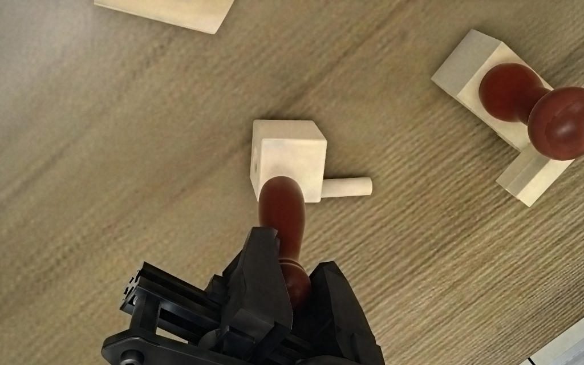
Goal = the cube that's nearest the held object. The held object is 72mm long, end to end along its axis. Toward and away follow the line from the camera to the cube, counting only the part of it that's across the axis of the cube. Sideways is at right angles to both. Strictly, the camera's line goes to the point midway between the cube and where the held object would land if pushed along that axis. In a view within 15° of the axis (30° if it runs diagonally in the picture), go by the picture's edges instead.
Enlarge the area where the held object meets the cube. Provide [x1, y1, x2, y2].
[190, 120, 380, 310]
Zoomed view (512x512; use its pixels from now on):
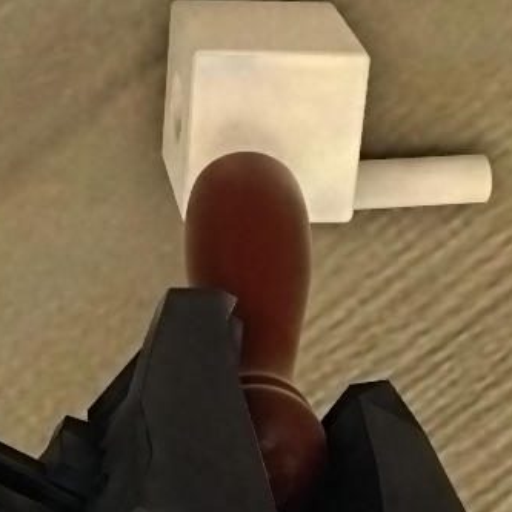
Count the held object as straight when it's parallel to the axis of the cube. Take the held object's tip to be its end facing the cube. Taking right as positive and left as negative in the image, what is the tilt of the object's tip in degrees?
9.7°
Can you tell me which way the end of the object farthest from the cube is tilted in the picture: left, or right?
Left
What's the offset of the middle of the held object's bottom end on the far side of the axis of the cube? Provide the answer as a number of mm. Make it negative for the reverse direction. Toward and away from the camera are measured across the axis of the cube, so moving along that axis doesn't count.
0.9
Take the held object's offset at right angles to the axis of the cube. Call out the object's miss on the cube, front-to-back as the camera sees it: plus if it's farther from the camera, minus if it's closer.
+0.9 mm
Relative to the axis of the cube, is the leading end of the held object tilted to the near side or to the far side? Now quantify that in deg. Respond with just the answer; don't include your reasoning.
Near side, 0.5 degrees
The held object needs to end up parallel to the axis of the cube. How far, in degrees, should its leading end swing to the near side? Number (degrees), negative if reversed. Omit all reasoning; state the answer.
-0.5
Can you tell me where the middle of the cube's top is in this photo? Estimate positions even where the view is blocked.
[276, 143]
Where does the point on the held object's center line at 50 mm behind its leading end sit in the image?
[252, 390]
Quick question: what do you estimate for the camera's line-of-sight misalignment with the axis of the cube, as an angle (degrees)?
26.4 degrees
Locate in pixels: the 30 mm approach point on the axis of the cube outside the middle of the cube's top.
[315, 226]
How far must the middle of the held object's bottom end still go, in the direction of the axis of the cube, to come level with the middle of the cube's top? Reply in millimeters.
11.4 mm
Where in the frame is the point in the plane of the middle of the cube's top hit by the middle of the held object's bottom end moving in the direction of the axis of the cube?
[234, 167]
